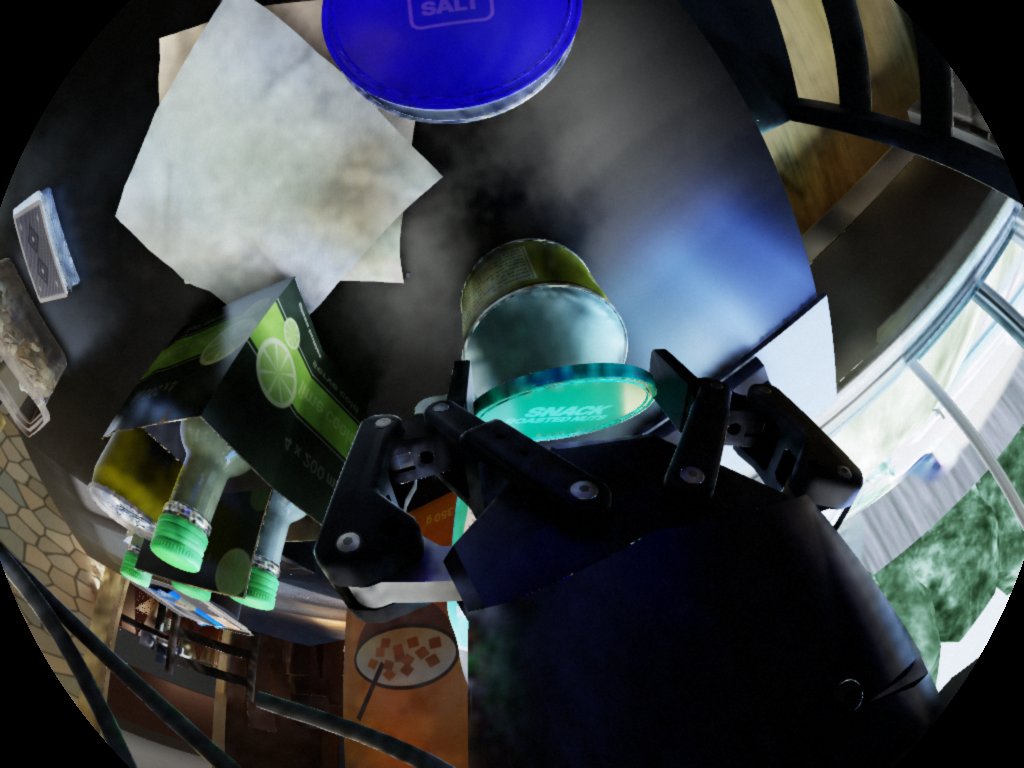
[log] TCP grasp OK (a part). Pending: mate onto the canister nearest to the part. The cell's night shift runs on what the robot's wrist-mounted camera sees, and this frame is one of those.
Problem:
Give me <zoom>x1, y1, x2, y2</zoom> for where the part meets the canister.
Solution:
<zoom>360, 200, 670, 510</zoom>
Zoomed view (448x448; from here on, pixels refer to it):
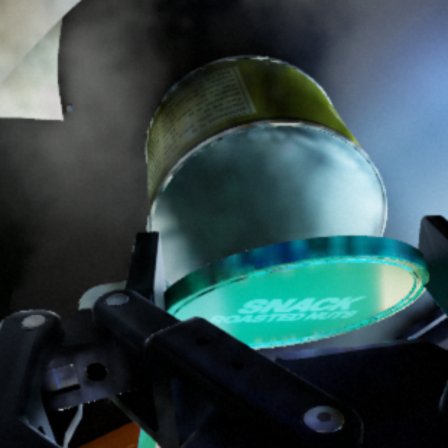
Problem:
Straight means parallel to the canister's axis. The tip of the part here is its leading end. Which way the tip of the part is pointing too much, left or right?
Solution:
It points too much to the right.
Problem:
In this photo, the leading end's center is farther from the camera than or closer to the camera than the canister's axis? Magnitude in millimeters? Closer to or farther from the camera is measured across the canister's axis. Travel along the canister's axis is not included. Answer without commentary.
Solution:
farther, 6.4 mm
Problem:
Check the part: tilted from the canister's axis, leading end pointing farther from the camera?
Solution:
no
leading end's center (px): (293, 295)
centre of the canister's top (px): (271, 233)
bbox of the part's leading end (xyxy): [156, 235, 425, 335]
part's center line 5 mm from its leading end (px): (295, 310)
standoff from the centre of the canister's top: 24.9 mm
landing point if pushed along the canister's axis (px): (277, 246)
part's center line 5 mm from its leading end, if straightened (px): (296, 307)
